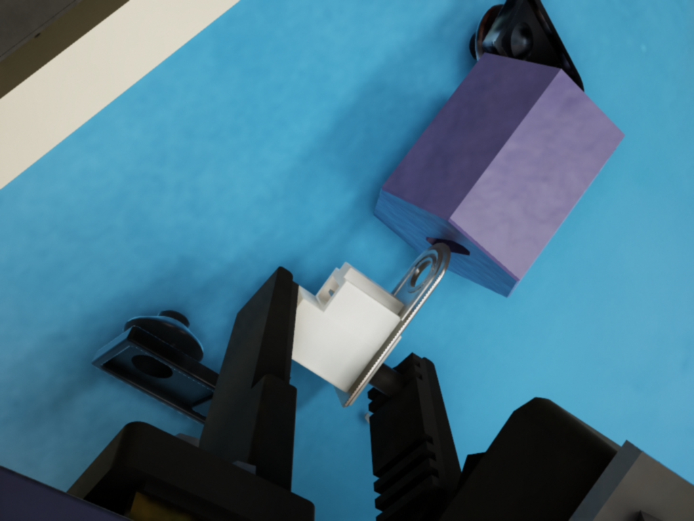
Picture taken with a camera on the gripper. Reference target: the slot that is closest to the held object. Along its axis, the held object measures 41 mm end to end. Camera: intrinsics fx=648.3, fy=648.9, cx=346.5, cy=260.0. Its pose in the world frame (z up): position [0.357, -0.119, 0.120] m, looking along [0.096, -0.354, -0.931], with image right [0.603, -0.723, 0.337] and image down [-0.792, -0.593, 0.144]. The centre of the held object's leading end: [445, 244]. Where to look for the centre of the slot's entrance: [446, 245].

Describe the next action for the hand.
Tilt the held object's rear end 9 deg toward the camera, pivoting on its leading end. Shift the held object 2.6 mm away from the camera. Then guide it straight in.
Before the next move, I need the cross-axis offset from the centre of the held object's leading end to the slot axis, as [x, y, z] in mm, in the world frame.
[0.0, -1.5, -2.2]
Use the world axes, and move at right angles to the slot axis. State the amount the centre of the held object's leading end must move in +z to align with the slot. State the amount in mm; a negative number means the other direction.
-2.2
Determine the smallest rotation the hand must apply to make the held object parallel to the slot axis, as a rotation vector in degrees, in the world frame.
[0, 8, -4]
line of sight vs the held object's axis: 87 deg
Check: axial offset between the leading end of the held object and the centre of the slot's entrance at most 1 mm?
yes
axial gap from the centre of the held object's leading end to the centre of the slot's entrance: 0.4 mm
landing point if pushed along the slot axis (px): [447, 242]
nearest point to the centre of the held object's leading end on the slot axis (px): [445, 247]
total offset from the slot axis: 2.6 mm
